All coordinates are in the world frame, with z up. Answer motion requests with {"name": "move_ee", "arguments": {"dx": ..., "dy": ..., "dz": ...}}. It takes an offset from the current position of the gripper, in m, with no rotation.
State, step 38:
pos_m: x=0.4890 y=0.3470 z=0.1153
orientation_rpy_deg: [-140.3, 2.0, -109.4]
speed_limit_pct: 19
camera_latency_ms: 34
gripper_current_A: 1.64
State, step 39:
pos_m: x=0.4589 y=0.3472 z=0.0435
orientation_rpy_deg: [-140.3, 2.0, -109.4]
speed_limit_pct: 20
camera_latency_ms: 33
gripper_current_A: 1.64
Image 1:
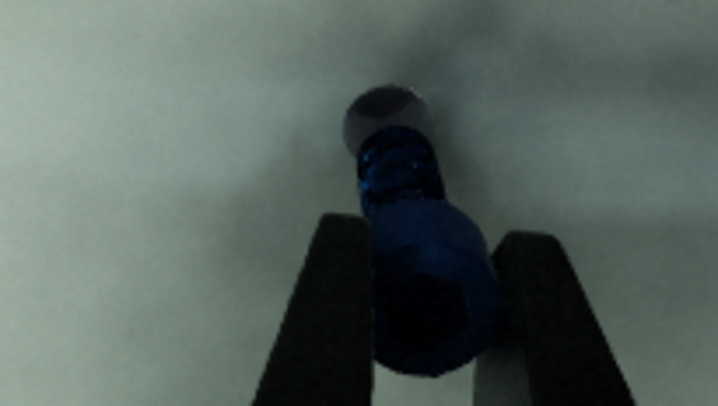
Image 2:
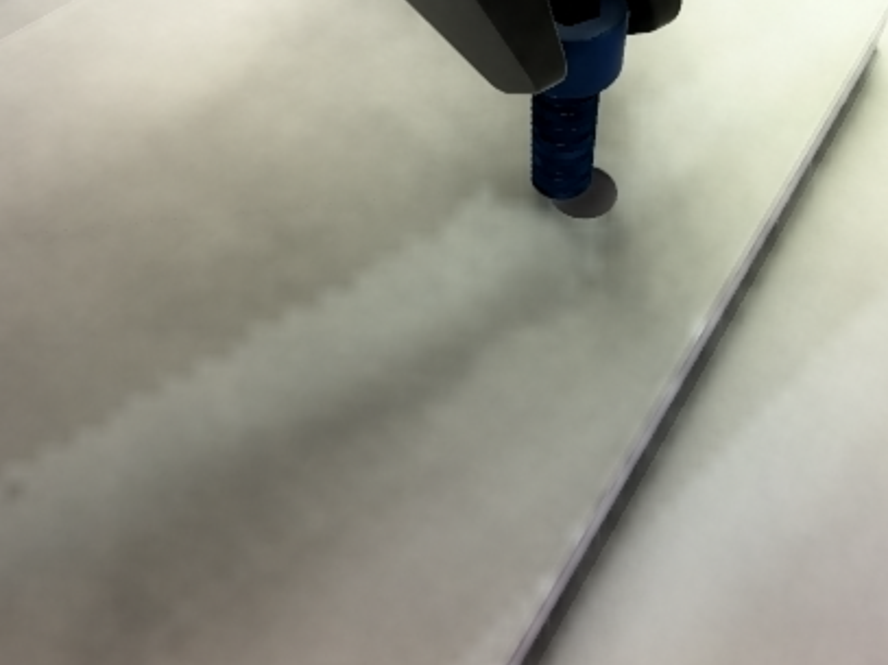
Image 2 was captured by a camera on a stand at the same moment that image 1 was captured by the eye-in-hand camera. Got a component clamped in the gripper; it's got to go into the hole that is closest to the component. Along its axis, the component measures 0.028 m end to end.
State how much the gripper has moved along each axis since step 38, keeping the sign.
x=-0.0301 y=0.0002 z=-0.0718

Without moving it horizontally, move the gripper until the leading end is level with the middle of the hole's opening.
{"name": "move_ee", "arguments": {"dx": 0.0000, "dy": 0.0000, "dz": -0.0002}}
